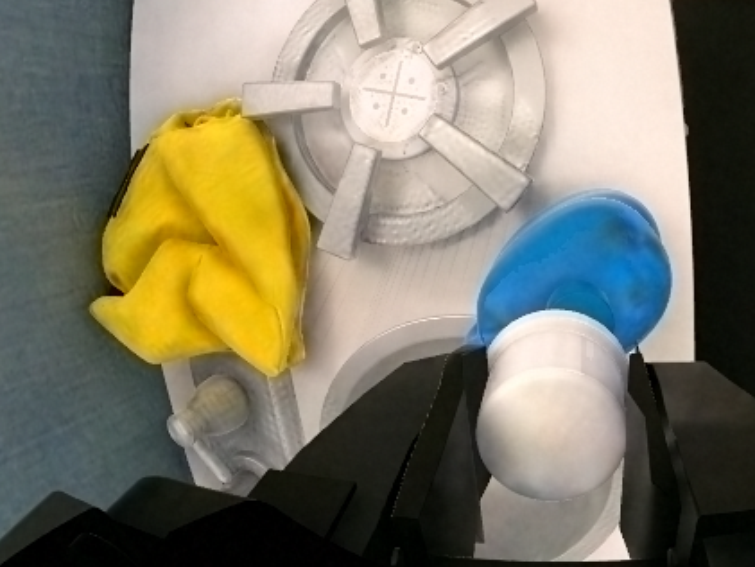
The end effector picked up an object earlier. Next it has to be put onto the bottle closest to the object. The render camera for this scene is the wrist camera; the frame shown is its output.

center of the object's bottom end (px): (555, 380)
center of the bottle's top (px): (579, 326)
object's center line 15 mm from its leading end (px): (553, 415)
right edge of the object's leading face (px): (629, 379)
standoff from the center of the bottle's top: 25.6 mm
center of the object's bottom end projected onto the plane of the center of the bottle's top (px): (558, 337)
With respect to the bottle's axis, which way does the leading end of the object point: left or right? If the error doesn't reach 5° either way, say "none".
none
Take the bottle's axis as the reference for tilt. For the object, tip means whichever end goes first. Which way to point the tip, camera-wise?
Toward the camera.
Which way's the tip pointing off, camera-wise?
Away from the camera.
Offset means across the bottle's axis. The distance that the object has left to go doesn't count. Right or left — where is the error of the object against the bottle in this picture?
Left
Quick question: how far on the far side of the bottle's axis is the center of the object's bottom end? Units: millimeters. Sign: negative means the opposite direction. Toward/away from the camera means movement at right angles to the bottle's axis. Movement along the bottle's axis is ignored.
2.5
